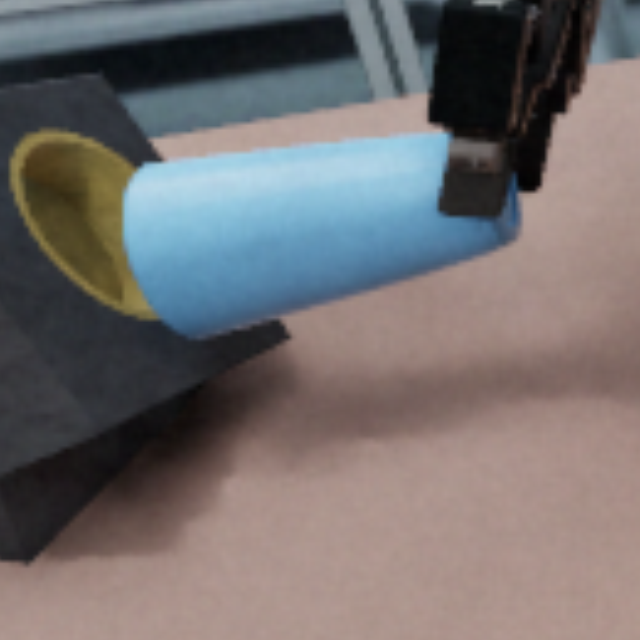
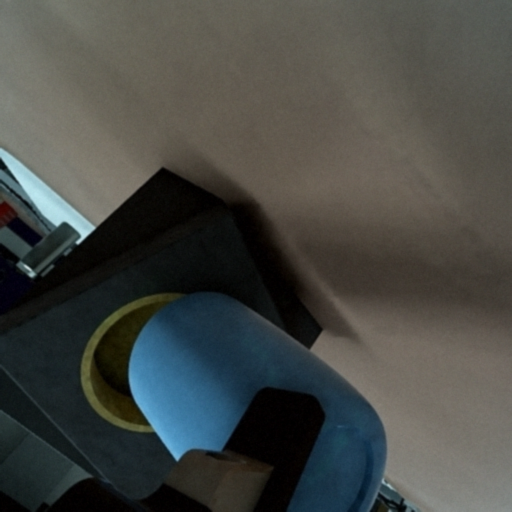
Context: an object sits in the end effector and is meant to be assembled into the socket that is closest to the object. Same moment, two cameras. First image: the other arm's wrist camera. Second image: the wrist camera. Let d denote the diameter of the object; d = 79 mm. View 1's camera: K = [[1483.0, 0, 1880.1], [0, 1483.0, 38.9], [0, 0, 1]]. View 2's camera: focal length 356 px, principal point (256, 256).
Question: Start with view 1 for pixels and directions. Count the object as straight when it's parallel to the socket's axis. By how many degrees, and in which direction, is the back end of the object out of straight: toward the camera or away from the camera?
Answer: 3.2°, away from the camera
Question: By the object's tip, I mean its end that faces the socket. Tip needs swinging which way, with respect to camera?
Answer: Away from the camera.
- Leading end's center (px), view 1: (176, 251)
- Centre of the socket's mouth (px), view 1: (111, 225)
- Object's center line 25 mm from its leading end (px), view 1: (255, 236)
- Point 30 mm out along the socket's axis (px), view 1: (198, 193)
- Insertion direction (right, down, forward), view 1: [-0.82, 0.42, -0.38]
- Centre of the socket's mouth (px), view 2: (166, 365)
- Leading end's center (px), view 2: (200, 359)
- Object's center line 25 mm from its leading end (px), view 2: (218, 376)
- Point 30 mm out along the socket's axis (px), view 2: (172, 397)
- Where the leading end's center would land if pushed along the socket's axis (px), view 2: (196, 348)
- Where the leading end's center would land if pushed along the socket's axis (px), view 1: (140, 265)
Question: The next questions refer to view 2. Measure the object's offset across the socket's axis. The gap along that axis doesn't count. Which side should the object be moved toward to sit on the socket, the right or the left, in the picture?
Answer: left
